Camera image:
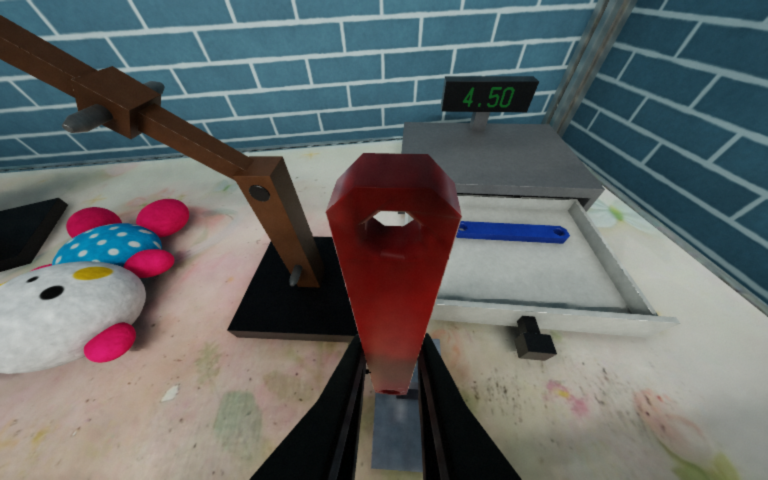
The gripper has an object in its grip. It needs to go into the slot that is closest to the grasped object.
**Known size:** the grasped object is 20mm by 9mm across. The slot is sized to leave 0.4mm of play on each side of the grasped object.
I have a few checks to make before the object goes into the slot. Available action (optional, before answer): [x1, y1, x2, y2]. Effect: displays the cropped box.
[330, 320, 450, 440]
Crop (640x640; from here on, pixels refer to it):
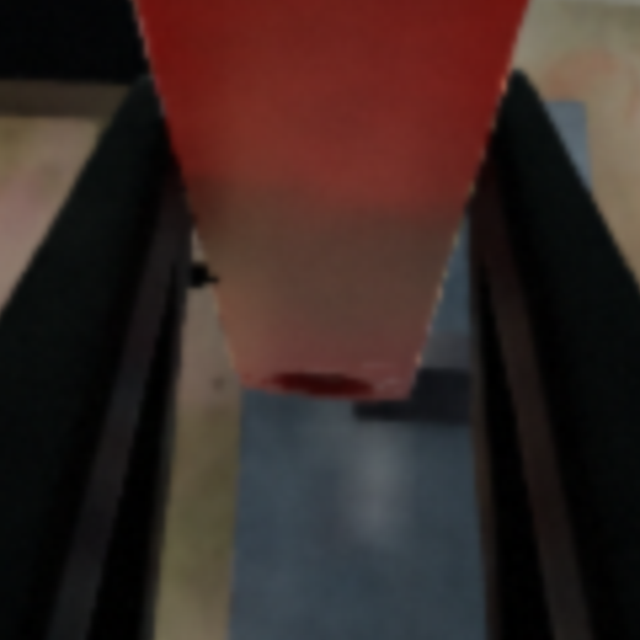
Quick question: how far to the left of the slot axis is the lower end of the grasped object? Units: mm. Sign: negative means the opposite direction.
14
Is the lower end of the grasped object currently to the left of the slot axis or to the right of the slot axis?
Left
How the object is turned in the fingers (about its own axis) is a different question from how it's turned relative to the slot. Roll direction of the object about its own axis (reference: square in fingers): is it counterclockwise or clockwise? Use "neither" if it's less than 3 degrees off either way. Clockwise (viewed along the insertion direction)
neither
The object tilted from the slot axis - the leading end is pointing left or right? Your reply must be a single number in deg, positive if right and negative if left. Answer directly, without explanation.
-0.3
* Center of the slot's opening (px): (436, 376)
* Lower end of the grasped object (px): (324, 355)
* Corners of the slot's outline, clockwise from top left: (354, 327), (517, 336), (522, 428), (353, 418)
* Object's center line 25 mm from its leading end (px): (324, 308)
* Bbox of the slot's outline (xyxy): [353, 327, 522, 428]
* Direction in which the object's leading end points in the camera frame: [0.02, 0.67, 0.75]
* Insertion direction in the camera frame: [0.02, 0.66, 0.75]
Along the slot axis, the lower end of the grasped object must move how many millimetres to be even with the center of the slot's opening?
Unclear when looking along the axis: roughly 0 to 12 mm. A look from the side would settle it.
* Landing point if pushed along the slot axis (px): (324, 368)
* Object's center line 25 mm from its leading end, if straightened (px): (323, 311)
